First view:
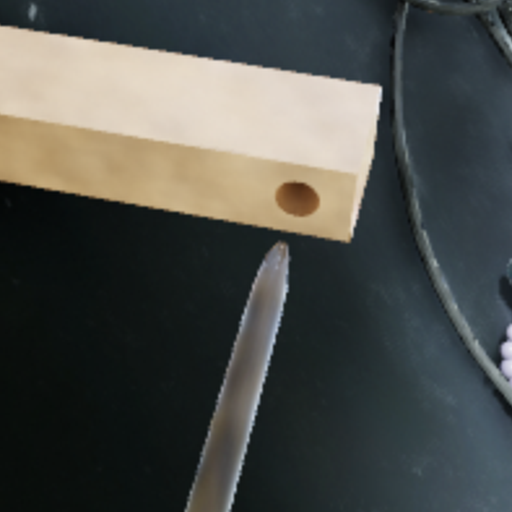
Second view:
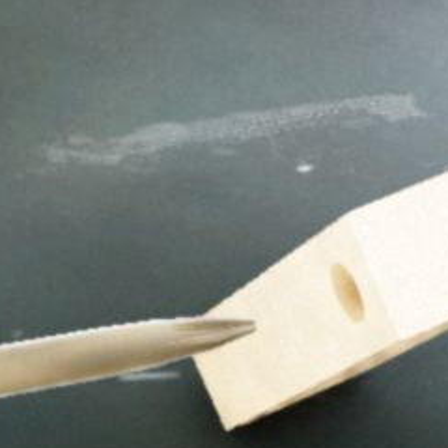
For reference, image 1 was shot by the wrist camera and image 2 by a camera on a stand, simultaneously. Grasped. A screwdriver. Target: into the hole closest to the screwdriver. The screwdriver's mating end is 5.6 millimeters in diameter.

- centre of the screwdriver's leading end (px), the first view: (282, 244)
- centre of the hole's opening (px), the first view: (297, 199)
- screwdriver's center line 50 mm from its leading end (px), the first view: (232, 419)
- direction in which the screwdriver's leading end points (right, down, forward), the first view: [0.21, -0.62, 0.76]
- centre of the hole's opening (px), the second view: (347, 293)
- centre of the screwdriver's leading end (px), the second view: (255, 325)
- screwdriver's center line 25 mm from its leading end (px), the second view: (60, 360)
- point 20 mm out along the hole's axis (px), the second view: (206, 352)
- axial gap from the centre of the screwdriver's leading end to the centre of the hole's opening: 13 mm
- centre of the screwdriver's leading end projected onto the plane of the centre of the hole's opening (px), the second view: (344, 287)
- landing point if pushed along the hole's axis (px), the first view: (296, 195)
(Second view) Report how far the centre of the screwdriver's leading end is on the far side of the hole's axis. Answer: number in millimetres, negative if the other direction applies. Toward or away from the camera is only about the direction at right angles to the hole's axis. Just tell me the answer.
0
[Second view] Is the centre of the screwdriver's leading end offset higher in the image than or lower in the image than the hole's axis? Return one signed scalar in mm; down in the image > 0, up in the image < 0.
-1
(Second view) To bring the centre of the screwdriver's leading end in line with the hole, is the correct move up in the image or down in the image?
down
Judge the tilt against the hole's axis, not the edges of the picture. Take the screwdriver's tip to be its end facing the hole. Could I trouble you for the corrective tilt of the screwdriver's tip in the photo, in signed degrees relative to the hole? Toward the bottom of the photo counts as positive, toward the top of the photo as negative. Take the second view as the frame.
-12°
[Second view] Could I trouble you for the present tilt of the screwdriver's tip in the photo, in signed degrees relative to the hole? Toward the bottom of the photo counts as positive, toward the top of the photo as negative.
+12°
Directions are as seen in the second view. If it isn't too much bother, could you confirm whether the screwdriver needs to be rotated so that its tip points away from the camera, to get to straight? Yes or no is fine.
No
